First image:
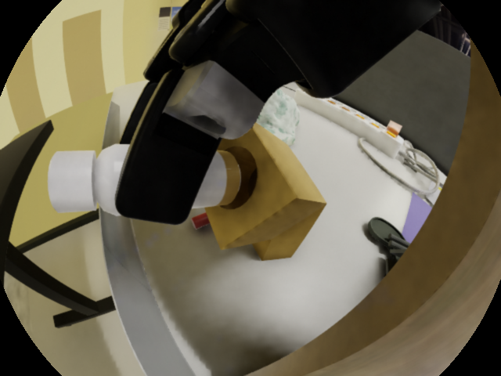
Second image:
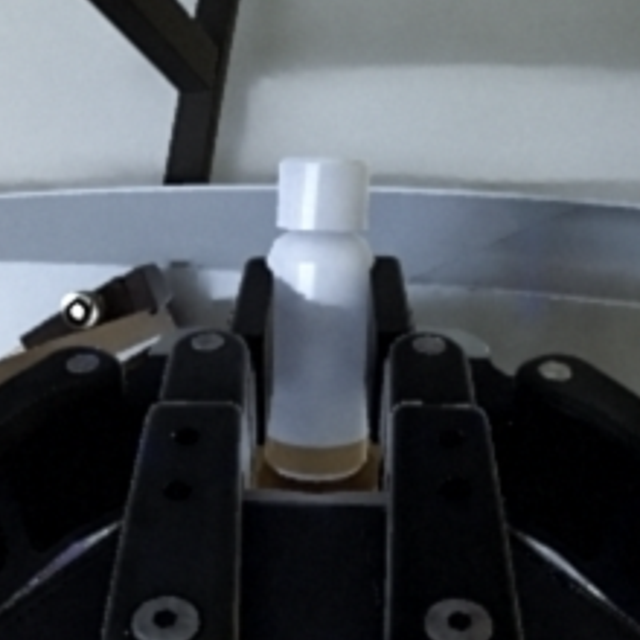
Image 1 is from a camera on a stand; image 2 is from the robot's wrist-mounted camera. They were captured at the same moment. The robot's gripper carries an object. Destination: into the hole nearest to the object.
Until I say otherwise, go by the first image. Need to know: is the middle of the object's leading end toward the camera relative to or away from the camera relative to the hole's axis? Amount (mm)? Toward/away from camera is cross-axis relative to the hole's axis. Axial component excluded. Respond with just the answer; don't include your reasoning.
0 mm

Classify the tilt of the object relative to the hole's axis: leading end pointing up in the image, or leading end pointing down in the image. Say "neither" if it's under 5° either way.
Up

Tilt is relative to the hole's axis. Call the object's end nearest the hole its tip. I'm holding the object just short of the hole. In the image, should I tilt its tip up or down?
Down

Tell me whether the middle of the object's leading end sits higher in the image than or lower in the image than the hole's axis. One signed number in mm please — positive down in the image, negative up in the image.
+1

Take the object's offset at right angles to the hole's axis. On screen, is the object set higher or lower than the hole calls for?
lower

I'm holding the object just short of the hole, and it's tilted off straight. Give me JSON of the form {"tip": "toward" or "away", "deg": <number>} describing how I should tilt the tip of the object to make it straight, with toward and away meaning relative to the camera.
{"tip": "away", "deg": 8.6}

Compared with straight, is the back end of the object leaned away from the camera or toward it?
Away from the camera
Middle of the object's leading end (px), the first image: (226, 177)
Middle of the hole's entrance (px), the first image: (230, 177)
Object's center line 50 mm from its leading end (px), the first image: (93, 180)
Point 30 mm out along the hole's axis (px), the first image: (166, 162)
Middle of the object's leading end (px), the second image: (315, 464)
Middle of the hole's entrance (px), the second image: (317, 474)
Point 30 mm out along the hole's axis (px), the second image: (304, 346)
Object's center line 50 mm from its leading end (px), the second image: (322, 225)
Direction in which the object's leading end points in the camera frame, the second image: [-0.04, 0.96, 0.29]
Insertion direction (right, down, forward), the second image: [0.07, 0.87, 0.48]
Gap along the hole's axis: 2 mm
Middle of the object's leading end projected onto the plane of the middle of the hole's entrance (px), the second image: (316, 473)
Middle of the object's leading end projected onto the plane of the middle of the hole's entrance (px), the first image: (230, 178)

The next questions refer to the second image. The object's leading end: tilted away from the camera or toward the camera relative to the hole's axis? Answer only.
Toward
